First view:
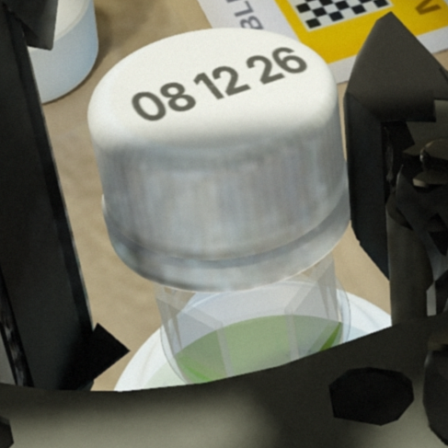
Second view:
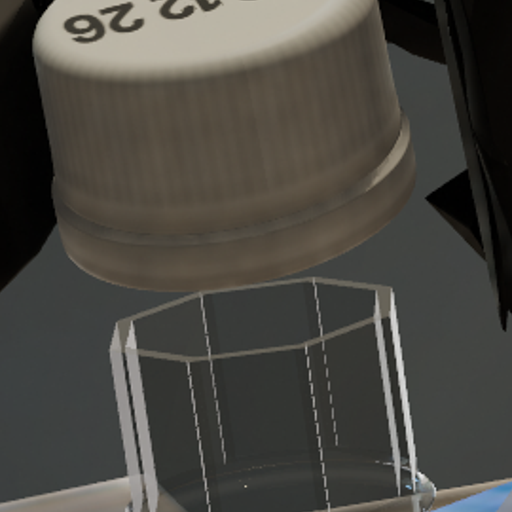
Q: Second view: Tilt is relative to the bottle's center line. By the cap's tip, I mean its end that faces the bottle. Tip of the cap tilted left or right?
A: Right

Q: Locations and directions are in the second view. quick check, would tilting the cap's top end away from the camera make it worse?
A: no

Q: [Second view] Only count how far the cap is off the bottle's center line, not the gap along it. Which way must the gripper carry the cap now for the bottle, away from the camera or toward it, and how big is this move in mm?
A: Toward the camera, 1.6 mm.

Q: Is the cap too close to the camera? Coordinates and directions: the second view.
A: No.

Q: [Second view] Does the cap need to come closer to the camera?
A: Yes.
